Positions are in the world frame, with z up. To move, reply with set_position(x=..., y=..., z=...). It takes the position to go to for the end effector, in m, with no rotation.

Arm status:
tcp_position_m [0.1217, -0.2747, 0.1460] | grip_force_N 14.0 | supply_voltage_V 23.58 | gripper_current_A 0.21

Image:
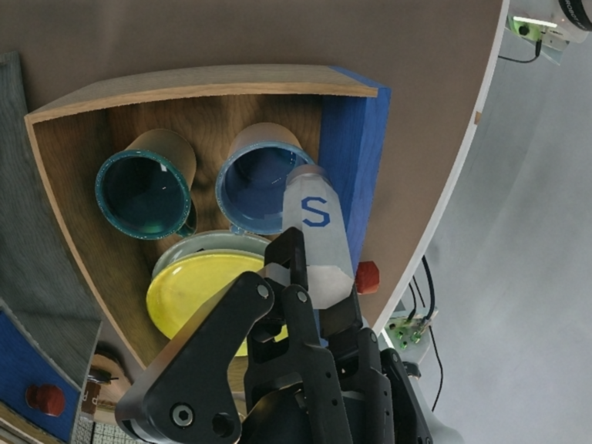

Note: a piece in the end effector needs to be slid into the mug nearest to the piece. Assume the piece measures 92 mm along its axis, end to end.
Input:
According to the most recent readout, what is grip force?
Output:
14.0 N
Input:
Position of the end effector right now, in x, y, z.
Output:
[0.1217, -0.2747, 0.1460]
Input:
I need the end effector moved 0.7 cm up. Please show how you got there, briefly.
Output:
Now at [0.1217, -0.2747, 0.1460]
Move by [0.0000, 0.0000, 0.0070]
x: 0.1217 + 0.0000 = 0.1217
y: -0.2747 + 0.0000 = -0.2747
z: 0.1460 + 0.0070 = 0.1530
=> set_position(x=0.1217, y=-0.2747, z=0.1530)
